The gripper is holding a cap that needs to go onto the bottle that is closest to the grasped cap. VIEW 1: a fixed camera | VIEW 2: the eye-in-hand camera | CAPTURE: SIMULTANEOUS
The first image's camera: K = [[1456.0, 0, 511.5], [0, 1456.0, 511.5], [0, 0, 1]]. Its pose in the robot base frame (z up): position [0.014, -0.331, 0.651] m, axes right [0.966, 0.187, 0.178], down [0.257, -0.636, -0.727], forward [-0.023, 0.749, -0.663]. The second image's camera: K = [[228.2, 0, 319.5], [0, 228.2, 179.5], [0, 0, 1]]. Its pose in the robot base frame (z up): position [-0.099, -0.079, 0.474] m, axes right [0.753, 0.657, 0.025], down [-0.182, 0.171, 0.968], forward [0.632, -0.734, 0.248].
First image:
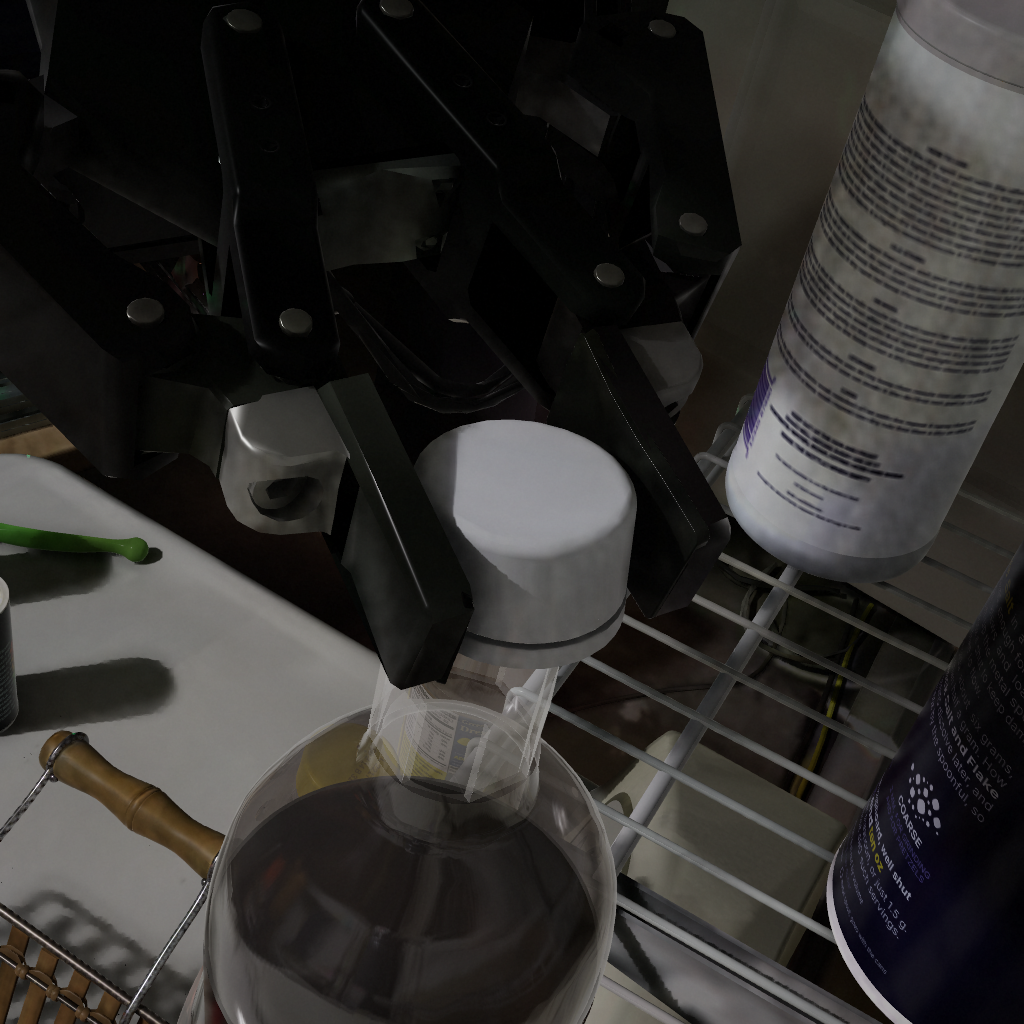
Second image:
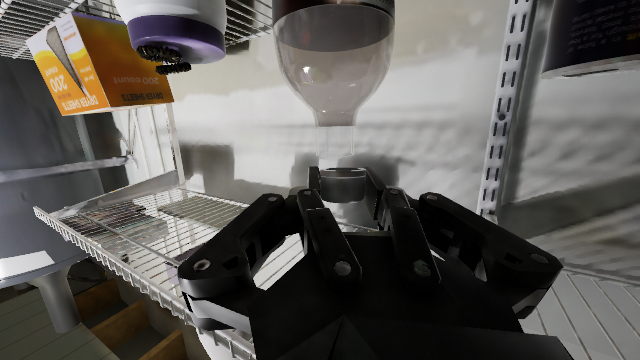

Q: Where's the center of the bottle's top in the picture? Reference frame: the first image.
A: [473, 655]
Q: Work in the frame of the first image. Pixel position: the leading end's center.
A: [513, 594]
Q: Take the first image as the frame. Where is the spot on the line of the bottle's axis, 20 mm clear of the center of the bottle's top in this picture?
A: [497, 557]
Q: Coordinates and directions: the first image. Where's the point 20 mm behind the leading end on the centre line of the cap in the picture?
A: [528, 479]
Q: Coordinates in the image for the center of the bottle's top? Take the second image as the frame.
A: [335, 154]
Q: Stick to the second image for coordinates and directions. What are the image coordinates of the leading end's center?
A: [342, 169]
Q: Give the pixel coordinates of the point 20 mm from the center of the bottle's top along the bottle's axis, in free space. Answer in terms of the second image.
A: [335, 183]
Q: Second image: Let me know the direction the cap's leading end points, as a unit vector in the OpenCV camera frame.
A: [-0.01, -0.99, -0.12]
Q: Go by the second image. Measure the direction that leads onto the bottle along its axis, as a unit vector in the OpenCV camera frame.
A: [-0.03, -0.97, -0.25]
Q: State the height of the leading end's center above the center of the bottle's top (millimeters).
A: 9.9 mm
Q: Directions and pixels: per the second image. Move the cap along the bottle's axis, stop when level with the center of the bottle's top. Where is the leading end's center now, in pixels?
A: [342, 154]
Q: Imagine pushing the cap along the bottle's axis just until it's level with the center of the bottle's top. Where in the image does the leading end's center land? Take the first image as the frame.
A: [501, 641]
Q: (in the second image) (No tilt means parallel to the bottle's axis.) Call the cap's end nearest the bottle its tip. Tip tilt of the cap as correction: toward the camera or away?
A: As correction, the tip should be tilted 7° toward the camera.
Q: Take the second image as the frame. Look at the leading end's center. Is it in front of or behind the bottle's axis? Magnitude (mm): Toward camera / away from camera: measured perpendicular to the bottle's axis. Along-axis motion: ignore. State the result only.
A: in front, 0.5 mm
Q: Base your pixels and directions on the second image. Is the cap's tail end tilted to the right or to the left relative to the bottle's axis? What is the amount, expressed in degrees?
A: 0 degrees
